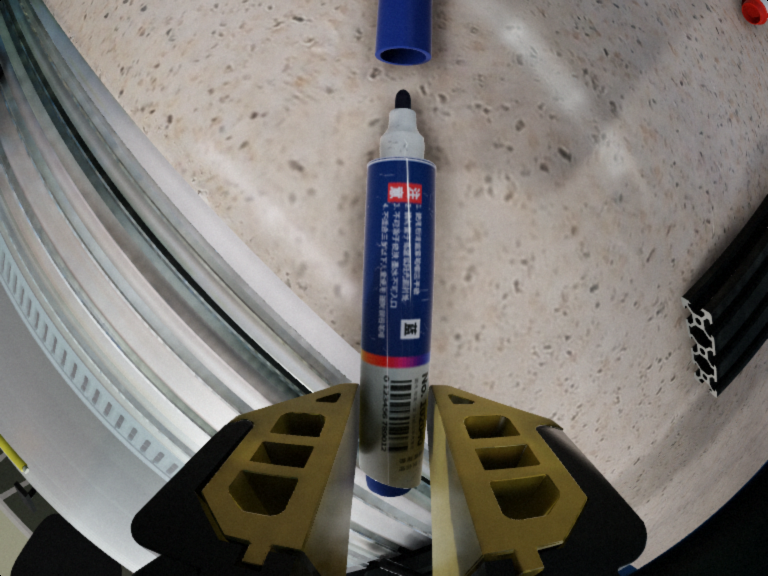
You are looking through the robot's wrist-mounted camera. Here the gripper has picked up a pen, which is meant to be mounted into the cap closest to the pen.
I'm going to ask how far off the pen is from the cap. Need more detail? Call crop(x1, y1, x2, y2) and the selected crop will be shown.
crop(340, 10, 550, 220)
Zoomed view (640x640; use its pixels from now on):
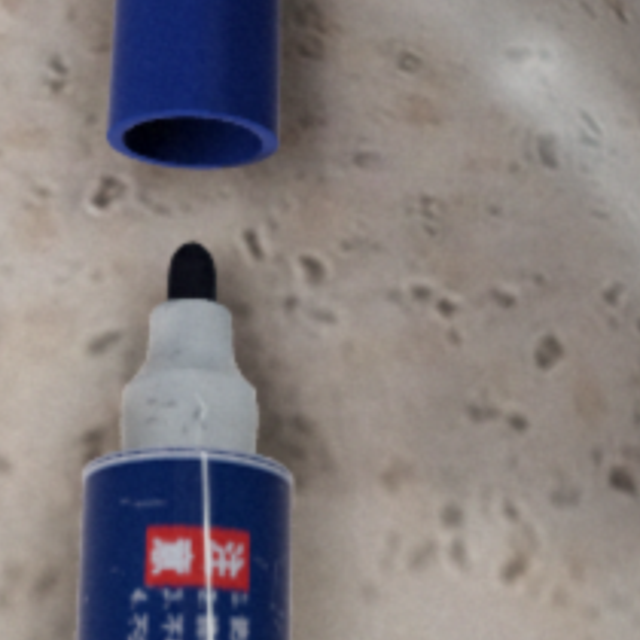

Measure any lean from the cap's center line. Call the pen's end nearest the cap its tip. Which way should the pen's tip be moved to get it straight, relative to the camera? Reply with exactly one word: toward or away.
toward

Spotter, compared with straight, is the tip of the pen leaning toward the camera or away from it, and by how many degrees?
Away from the camera, 14°

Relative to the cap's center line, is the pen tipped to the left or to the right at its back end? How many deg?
Right, 1°

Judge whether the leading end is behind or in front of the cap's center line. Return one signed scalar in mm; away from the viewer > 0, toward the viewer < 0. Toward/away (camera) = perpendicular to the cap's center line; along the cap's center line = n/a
5

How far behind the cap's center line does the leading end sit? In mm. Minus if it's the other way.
5
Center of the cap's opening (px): [192, 142]
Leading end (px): [192, 243]
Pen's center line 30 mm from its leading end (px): [186, 543]
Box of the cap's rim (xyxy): [123, 117, 262, 165]
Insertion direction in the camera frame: [0.04, -0.95, -0.32]
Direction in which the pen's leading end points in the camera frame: [0.03, -1.00, -0.09]
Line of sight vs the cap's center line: 68°
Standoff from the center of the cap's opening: 9 mm
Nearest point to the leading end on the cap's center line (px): [189, 228]
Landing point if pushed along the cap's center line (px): [195, 161]
